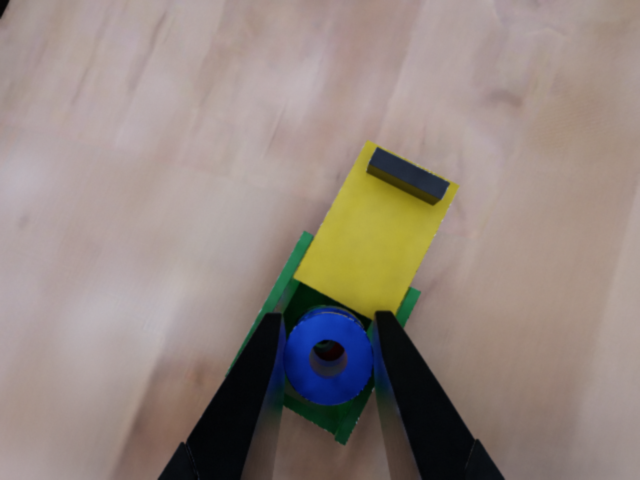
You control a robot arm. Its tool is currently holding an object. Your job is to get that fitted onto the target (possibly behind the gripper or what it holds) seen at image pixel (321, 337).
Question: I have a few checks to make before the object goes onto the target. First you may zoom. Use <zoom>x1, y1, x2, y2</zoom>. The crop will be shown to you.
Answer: <zoom>250, 270, 390, 410</zoom>
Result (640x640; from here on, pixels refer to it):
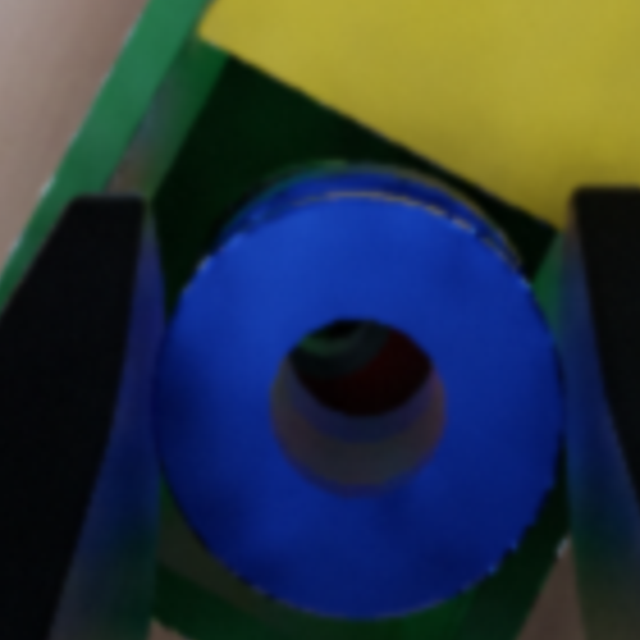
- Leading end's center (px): (362, 340)
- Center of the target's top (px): (326, 308)
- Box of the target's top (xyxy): [184, 165, 468, 455]
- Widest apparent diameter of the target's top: 291 px
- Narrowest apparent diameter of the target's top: 282 px
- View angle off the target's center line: 8°

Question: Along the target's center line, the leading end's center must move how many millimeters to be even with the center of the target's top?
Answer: Can't tell exactly from nearly end-on: roughly 9 to 21 mm. A look from the side would help.
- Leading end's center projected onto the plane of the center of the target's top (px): (362, 297)
